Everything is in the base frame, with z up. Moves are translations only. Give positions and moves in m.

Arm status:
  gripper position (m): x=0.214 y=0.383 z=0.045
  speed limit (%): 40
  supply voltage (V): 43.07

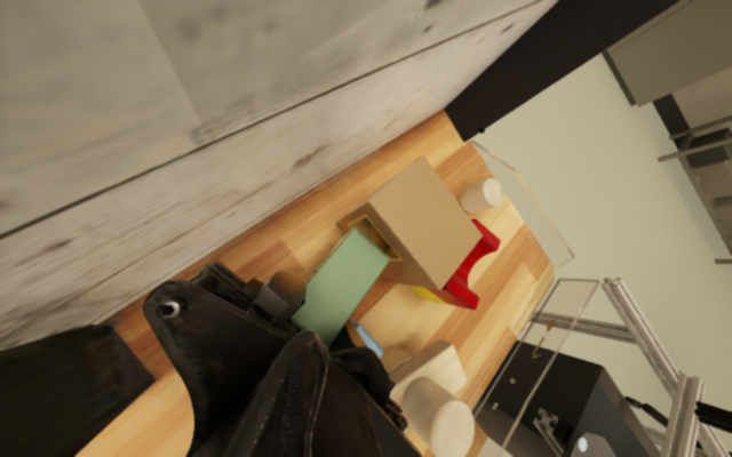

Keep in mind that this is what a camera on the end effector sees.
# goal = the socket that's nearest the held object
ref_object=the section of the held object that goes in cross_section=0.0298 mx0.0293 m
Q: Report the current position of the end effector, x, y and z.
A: x=0.214 y=0.383 z=0.045
